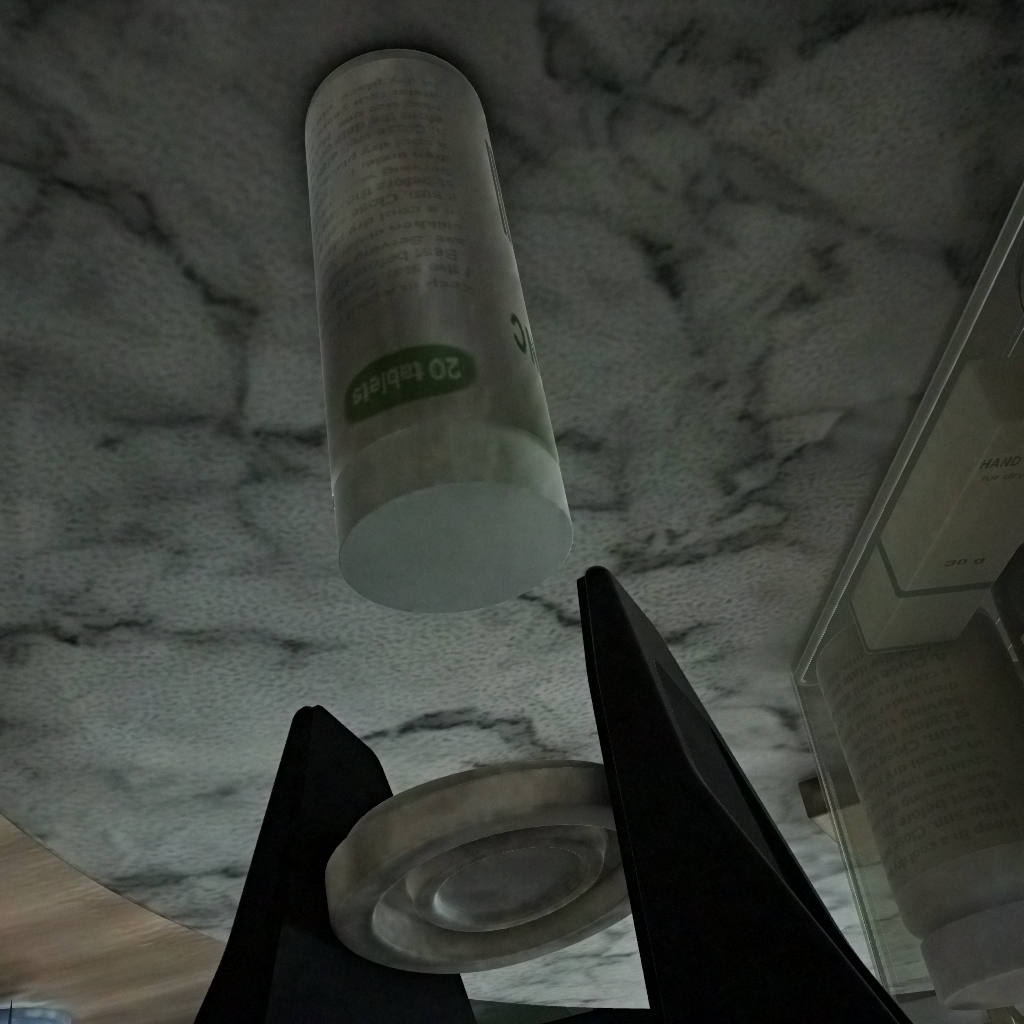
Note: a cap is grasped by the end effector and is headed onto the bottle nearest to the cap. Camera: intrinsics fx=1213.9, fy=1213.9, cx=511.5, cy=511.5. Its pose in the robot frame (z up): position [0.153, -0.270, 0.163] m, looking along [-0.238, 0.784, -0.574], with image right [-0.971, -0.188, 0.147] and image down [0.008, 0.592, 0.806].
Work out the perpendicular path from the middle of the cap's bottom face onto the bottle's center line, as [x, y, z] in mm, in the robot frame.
[-1.5, 5.8, 0.0]
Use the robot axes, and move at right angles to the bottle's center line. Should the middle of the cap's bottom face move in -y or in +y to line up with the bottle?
+y
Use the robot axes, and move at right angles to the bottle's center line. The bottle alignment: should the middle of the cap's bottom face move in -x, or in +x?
-x
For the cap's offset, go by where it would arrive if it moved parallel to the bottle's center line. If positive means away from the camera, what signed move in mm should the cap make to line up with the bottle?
+6.0 mm
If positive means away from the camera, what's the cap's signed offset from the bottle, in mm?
-6.0 mm
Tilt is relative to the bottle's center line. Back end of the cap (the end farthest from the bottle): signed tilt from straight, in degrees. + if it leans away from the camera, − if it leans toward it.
-5°
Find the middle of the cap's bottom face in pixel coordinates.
x=497, y=833
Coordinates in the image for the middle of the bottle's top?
x=457, y=554
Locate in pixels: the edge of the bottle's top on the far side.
x=466, y=614
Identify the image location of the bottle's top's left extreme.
x=338, y=571
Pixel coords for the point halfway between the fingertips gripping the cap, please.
x=482, y=667
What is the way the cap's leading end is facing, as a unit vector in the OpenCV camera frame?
[-0.15, -0.75, 0.64]
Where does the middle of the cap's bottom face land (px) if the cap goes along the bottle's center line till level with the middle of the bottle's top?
x=452, y=525
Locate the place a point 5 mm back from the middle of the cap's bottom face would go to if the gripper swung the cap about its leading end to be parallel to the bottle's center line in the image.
x=504, y=884
